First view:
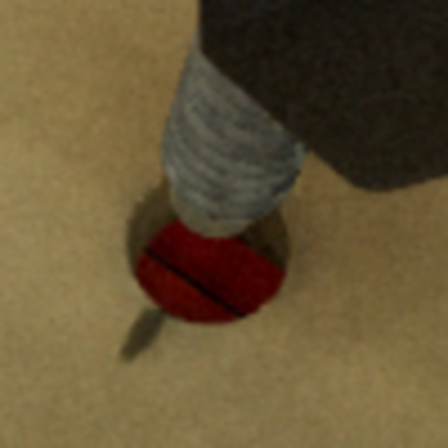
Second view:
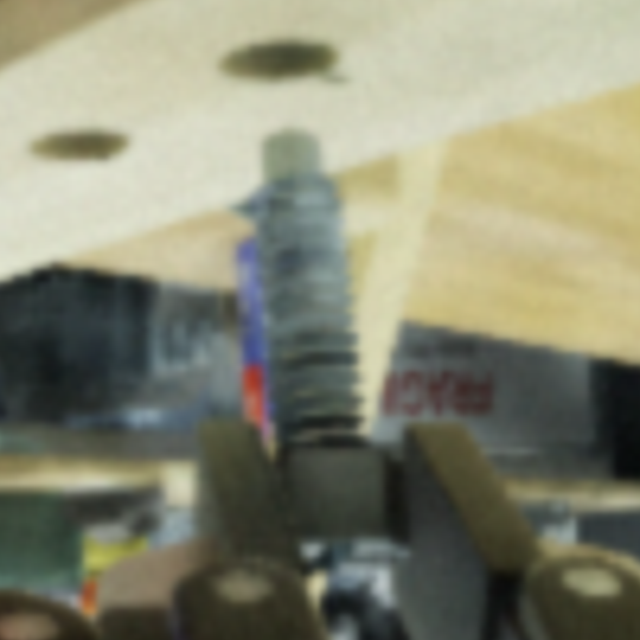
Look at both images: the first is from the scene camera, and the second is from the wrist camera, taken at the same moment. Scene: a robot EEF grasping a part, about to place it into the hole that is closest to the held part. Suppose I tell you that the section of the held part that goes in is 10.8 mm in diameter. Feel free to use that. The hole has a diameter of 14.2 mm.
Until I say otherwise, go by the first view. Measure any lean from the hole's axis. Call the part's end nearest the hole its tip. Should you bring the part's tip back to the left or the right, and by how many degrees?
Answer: The right, 10°
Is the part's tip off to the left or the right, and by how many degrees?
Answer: The left, 10°
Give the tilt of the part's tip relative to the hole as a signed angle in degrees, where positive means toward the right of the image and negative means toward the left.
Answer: -10°
